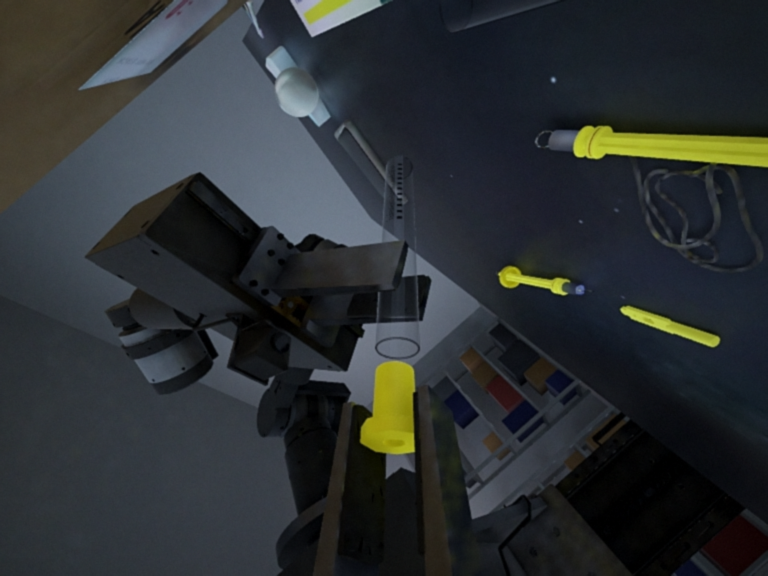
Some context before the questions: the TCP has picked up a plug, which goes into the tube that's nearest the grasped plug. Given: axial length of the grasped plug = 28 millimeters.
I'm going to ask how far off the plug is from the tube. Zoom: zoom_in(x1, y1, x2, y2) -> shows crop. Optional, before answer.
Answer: zoom_in(300, 310, 480, 490)
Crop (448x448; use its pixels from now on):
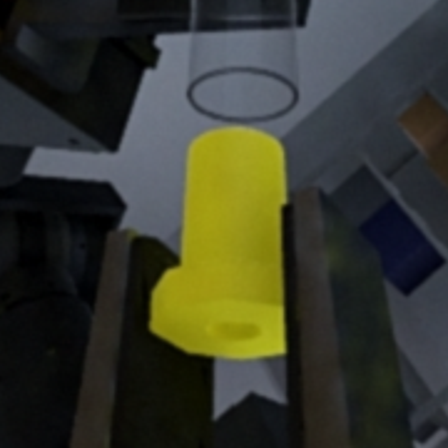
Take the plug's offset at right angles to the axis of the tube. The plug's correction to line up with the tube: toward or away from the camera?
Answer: Toward
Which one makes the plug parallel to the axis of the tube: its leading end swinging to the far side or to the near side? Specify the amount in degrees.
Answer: near side, 6°
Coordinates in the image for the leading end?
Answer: (235, 151)
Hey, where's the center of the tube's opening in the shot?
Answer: (242, 98)
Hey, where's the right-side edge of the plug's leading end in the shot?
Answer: (283, 152)
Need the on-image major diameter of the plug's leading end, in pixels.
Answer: 95 px
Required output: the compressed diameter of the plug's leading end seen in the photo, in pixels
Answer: 49 px
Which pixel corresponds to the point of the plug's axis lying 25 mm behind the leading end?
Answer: (234, 306)
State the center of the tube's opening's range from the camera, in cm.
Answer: 13.2 cm
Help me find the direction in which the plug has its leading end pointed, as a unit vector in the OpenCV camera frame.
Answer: [0.03, -0.71, 0.70]
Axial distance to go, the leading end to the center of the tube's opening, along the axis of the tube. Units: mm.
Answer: 7 mm
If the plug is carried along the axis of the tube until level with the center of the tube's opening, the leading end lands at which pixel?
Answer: (236, 113)
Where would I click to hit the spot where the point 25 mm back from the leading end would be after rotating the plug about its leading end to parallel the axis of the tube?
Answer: (233, 311)
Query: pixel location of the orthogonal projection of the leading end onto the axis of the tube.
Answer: (242, 137)
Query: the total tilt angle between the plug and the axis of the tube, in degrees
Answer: 6°
